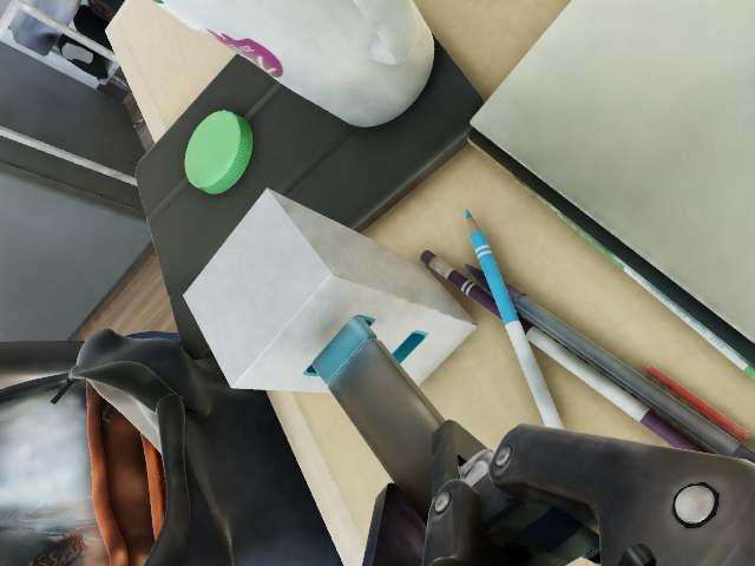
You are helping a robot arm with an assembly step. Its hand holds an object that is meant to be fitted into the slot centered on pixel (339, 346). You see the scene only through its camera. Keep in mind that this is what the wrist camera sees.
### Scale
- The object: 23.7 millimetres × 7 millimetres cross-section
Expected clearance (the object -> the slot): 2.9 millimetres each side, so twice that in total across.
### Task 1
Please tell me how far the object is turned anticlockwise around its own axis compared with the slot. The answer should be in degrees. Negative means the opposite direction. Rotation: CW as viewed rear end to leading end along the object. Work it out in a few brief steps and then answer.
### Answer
Across its leading end, its midline runs from [314, 363] to [357, 315]
Matched to the slot, that would run from [315, 363] to [357, 315]
So it's rolled about 1° clockwise
So: -1

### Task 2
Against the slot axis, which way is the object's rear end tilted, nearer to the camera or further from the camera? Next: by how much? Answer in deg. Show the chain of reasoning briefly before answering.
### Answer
If it were straight, the object would be seen about 61° from end-on
It's seen about 62° from end-on
Its rear end leans 62 - 61 = 1° further from the camera, so its leading end points nearer to the camera
So: 1° further

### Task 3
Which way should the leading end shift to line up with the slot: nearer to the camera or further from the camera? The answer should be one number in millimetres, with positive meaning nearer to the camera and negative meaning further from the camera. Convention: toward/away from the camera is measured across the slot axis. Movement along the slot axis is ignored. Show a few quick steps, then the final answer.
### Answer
Leading end at [335, 340], slot at [339, 346]
Gap along the axis ≈ 6.1 mm
Pushed straight in, it lands at [327, 327]
Its miss has a component of 22.9 px nearer to the camera
Scale that way ≈ 1.34 px/mm
Offset = 22.9 / 1.34 = 17.1 mm
So: -17.1

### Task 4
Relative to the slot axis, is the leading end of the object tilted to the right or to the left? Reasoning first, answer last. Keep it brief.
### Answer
Leading end at [335, 340]
50 mm back along its center line: [424, 457]
If it were straight, that would be at [419, 460]
The difference has a component of 5.6 px to the right
At about 3.38 px/mm, that's 5.6 / 3.38 = 1.7 mm
Its rear end leans asin(1.7 / 50) = 2° that way, so its leading end points to the left
So: left

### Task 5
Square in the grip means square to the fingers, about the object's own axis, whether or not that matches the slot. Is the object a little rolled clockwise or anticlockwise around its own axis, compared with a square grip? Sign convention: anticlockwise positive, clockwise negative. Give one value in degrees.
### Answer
-2
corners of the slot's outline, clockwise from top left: [354, 316], [373, 321], [325, 374], [304, 372]
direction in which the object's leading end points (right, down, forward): [-0.57, -0.65, 0.50]
